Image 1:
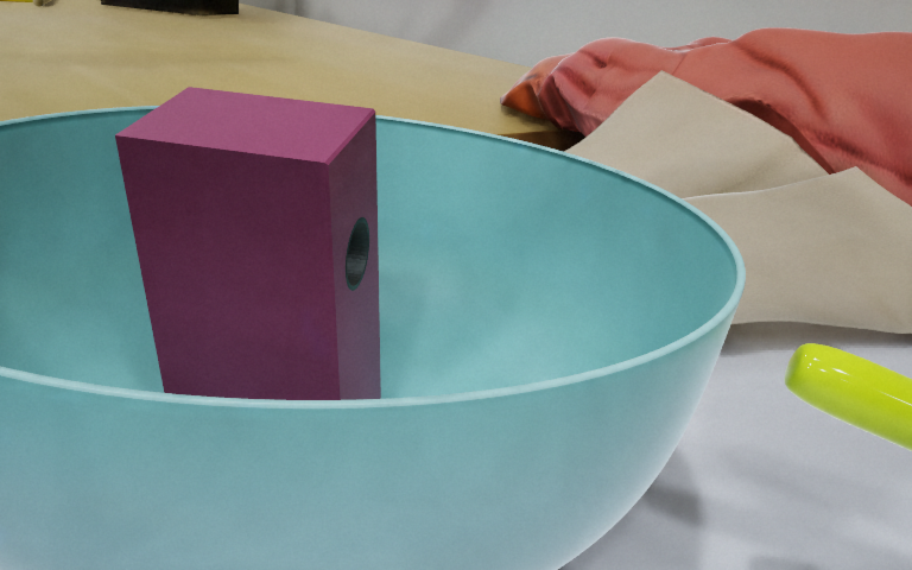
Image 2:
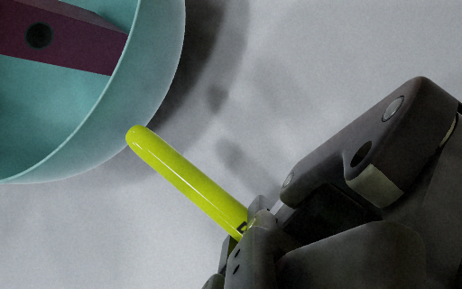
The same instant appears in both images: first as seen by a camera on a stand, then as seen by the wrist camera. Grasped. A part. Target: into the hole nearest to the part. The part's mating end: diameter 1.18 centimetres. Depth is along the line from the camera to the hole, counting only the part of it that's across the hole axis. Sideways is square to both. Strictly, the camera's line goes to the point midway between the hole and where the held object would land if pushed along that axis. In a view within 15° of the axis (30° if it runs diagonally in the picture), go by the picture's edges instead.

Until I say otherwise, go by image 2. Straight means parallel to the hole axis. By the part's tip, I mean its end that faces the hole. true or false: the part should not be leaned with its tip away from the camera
false
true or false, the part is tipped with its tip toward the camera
true
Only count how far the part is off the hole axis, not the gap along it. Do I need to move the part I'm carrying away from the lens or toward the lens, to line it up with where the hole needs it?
I need to move it toward the lens.
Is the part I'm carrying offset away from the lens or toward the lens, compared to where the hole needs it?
It's offset away from the lens.
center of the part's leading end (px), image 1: (792, 363)
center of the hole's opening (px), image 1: (357, 254)
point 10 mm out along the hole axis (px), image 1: (405, 261)
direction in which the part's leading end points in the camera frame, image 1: [-0.91, -0.40, 0.13]
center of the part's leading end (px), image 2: (132, 132)
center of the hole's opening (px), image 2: (39, 35)
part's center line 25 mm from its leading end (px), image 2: (174, 167)
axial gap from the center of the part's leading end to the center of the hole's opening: 84.7 mm
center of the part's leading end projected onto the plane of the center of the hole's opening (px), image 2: (41, 53)
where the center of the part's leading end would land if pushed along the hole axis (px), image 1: (343, 292)
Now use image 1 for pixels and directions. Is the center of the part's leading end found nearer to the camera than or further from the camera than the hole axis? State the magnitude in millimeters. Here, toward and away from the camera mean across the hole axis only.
5.4 mm nearer
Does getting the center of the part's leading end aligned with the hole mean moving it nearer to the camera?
no
